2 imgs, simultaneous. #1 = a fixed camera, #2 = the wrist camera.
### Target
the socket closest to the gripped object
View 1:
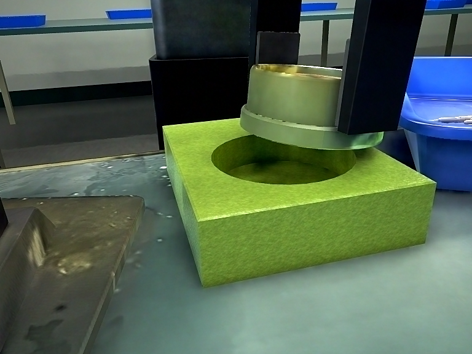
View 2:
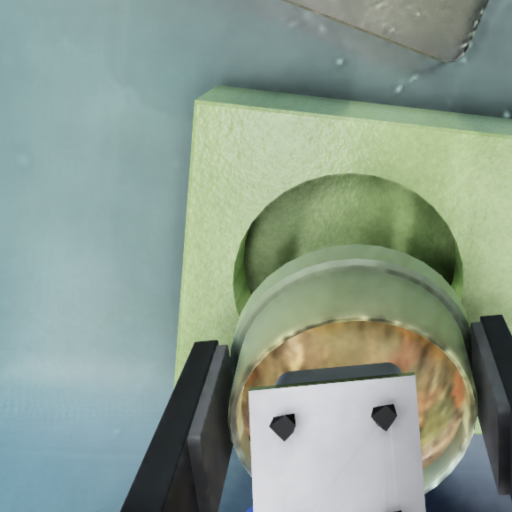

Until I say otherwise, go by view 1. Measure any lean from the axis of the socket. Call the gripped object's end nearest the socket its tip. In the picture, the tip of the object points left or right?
left
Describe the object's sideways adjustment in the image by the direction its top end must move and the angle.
Left, 5.4°
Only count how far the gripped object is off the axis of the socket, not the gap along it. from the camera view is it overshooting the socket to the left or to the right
to the right
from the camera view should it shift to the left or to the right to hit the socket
to the left
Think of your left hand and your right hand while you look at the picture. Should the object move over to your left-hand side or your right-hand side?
It should move over to the left-hand side.
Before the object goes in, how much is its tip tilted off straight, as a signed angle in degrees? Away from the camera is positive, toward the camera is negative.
-4.8°
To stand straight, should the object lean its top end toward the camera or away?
toward
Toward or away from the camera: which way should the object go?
Toward the camera
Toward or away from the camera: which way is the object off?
Away from the camera
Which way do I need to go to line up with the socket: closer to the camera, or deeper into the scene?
Closer to the camera.
